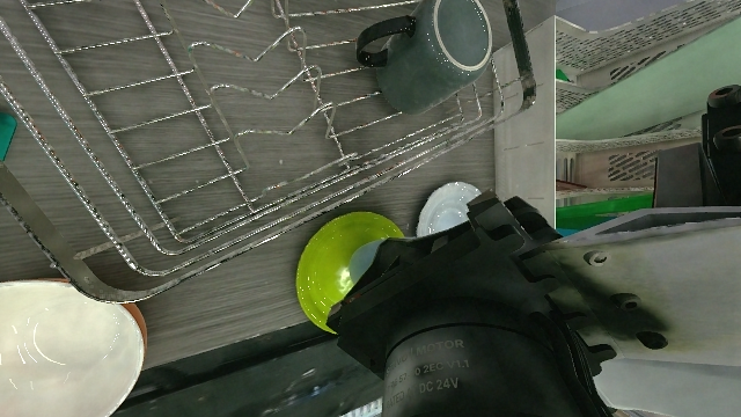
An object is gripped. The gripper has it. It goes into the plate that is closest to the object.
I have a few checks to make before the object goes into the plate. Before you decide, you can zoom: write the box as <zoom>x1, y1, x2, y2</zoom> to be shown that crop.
<zoom>220, 110, 480, 370</zoom>
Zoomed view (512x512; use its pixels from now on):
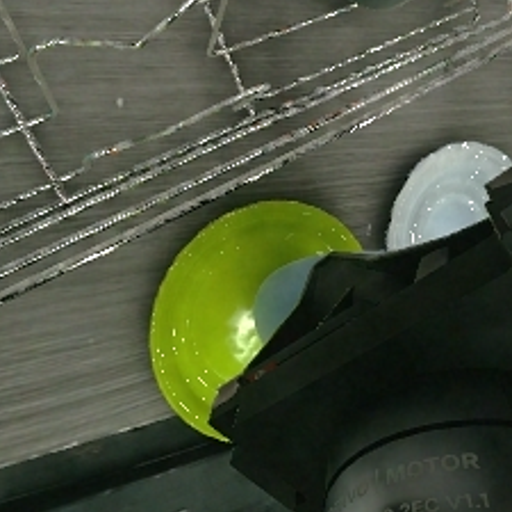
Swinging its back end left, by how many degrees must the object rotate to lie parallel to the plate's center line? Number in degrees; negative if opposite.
1
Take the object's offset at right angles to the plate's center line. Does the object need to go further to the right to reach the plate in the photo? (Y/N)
N
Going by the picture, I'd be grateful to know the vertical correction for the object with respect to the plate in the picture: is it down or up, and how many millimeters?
Down, 9.8 mm
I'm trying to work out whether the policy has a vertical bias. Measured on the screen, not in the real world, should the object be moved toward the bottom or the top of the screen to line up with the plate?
Bottom
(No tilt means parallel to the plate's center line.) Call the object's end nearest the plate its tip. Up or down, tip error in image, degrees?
Down 7°
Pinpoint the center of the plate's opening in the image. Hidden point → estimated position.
(275,322)
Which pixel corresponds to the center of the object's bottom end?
(292,308)
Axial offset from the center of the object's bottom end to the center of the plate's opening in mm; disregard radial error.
Can't tell exactly at this size: roughly 0 to 16 mm. A closer look would help.
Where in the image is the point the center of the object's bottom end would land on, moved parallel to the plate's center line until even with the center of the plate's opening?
(287,305)
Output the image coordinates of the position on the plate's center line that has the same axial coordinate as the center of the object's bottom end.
(280,325)
